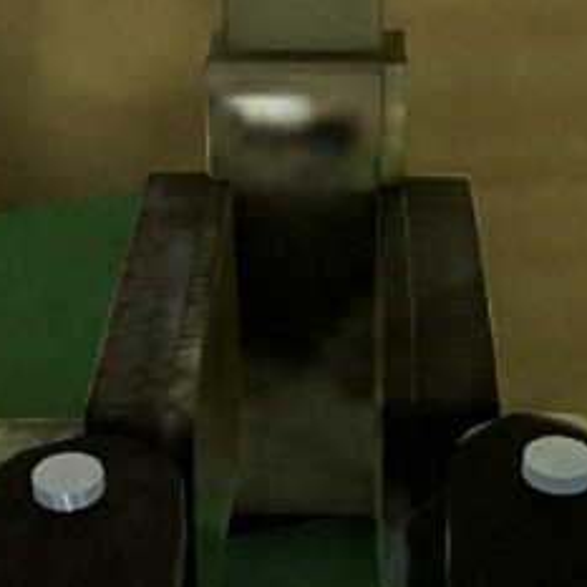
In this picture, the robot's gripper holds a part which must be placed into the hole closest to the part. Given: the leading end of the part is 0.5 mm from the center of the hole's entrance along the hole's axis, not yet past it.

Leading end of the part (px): [309, 495]
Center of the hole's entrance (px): [290, 496]
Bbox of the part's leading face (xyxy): [221, 469, 396, 521]
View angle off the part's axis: 52°
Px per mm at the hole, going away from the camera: 6.9
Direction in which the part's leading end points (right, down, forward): [0.01, 0.85, 0.52]
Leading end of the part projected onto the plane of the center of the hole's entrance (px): [309, 499]
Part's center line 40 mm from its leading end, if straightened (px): [306, 86]

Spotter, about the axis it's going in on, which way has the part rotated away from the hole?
Clockwise

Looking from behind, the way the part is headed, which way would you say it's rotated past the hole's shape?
Clockwise.

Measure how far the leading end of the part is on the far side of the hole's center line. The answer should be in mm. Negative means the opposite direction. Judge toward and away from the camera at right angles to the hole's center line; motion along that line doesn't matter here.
-0.5
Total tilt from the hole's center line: 1°
